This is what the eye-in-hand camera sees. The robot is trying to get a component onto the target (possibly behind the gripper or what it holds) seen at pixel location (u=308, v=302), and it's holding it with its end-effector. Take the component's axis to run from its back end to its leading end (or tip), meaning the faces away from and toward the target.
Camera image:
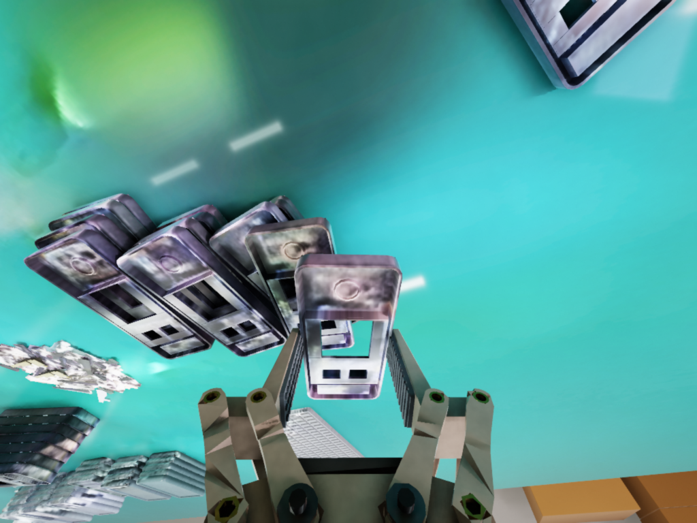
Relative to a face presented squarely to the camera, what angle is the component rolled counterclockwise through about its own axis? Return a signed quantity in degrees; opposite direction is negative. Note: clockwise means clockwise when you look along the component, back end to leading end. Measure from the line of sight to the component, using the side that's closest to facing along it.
-2
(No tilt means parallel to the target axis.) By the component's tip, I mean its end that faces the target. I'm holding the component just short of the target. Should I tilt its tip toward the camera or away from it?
Toward the camera.
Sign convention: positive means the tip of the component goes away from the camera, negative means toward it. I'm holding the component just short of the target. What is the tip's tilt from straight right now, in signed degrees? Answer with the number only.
3
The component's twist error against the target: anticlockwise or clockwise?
The twist error is clockwise.
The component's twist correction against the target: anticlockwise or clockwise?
The twist correction is anticlockwise.
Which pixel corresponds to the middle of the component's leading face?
(345, 332)
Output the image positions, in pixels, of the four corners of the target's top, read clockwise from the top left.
(239, 234), (328, 222), (356, 348), (295, 353)
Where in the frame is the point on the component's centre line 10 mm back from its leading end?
(345, 345)
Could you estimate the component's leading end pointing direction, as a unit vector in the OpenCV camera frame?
[-0.02, -0.57, 0.82]
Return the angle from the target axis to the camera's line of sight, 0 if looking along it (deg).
47°
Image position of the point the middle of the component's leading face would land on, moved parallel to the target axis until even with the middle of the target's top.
(345, 302)
